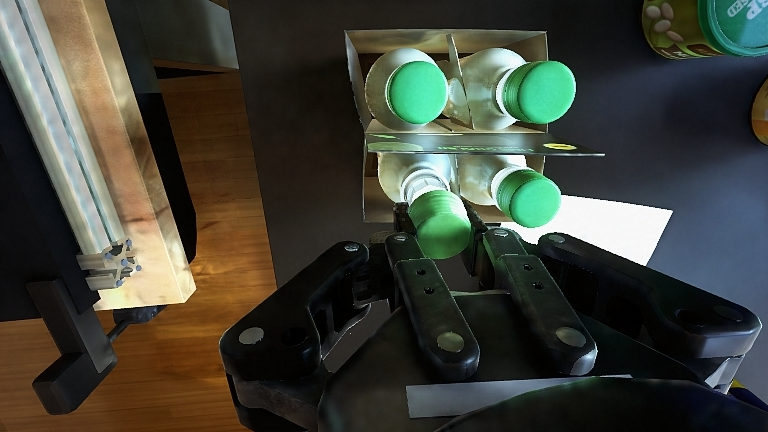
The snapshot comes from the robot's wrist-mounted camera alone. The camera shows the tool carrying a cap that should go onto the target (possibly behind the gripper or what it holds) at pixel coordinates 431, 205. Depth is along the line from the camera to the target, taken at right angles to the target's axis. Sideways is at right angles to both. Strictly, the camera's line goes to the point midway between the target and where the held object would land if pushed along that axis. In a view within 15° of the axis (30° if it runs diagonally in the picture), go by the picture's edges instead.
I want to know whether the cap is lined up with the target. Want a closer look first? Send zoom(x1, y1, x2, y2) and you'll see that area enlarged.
zoom(390, 150, 490, 250)
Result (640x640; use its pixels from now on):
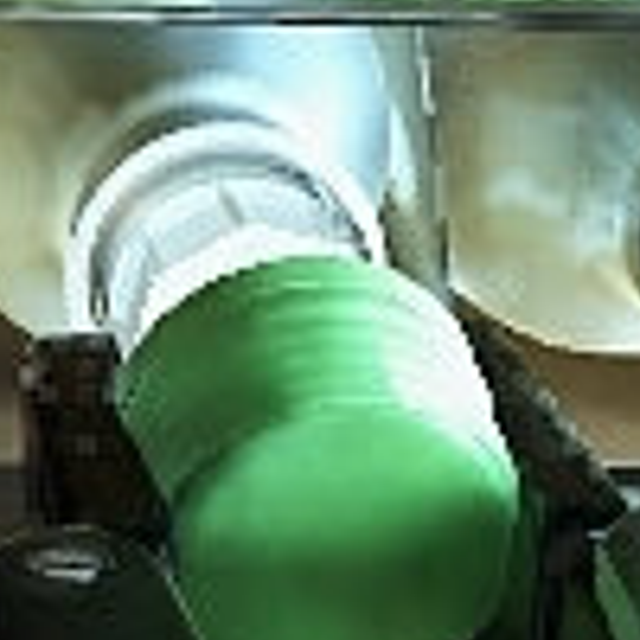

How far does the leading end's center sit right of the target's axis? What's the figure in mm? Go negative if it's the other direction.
0

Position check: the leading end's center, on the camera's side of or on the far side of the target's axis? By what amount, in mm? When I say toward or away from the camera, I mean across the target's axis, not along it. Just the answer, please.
2 mm to the far side

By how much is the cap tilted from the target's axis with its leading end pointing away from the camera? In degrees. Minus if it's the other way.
-14

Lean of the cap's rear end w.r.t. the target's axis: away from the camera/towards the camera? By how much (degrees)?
14° away
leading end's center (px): [291, 409]
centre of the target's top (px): [263, 357]
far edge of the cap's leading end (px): [358, 533]
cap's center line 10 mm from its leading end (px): [316, 495]
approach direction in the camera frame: [-0.03, -0.35, 0.94]
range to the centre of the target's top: 16.6 cm
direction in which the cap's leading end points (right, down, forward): [-0.05, -0.59, 0.81]
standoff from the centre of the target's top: 8 mm
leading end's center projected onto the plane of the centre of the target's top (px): [273, 373]
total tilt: 16°
